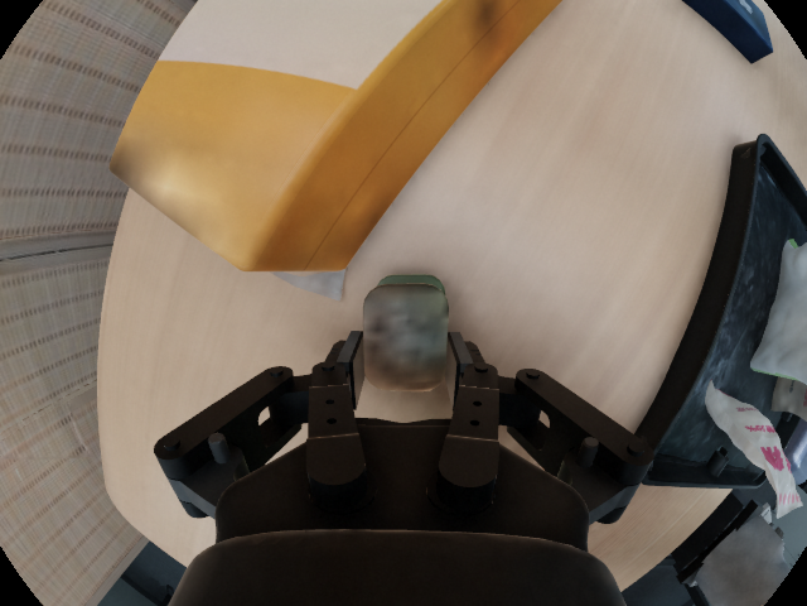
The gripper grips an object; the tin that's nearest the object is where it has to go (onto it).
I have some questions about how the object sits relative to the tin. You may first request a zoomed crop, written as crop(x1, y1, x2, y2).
crop(290, 260, 510, 480)
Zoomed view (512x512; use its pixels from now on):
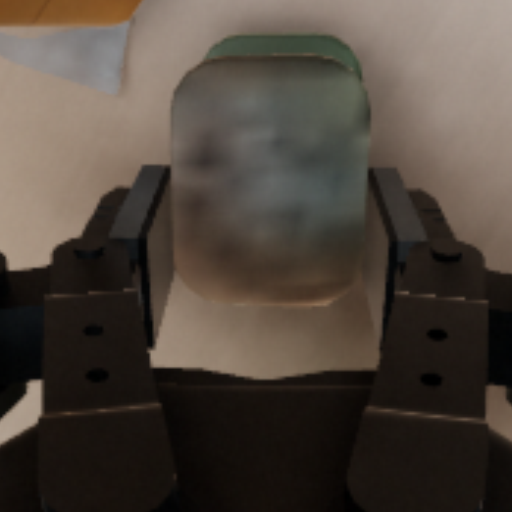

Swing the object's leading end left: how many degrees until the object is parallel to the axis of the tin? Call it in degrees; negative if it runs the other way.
-4
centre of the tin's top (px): (278, 145)
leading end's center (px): (268, 183)
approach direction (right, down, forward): [0.08, -0.21, 0.97]
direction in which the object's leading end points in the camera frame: [0.02, -0.23, 0.97]
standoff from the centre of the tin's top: 27.6 mm
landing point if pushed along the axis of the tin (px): (277, 146)
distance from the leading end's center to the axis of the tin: 0.3 mm
